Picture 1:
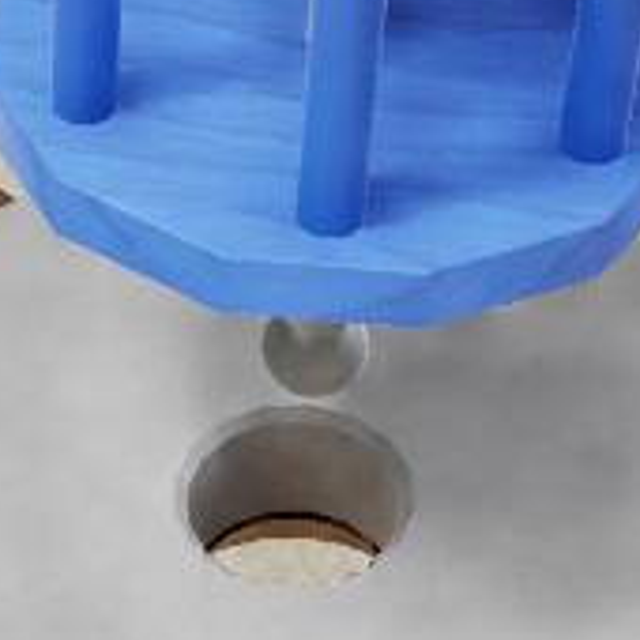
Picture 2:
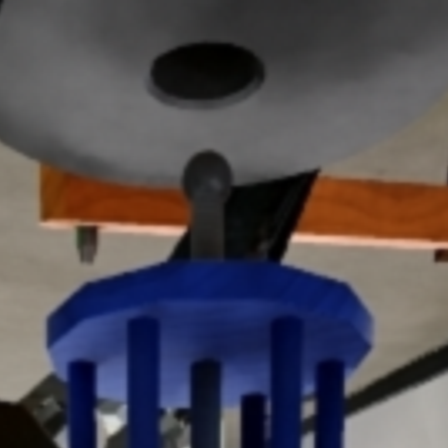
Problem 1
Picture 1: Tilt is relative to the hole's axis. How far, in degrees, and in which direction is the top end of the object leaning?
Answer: 3° to the right
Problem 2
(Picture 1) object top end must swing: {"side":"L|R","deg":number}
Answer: {"side":"L","deg":3}
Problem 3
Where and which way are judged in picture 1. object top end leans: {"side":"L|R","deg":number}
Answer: {"side":"R","deg":3}
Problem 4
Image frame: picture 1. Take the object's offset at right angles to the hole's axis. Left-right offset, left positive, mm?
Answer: -1.2 mm
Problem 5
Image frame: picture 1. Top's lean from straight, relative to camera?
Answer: 6° away from the camera.
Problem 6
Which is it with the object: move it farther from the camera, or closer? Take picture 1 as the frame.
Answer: Move it closer to the camera, 1.2 mm.
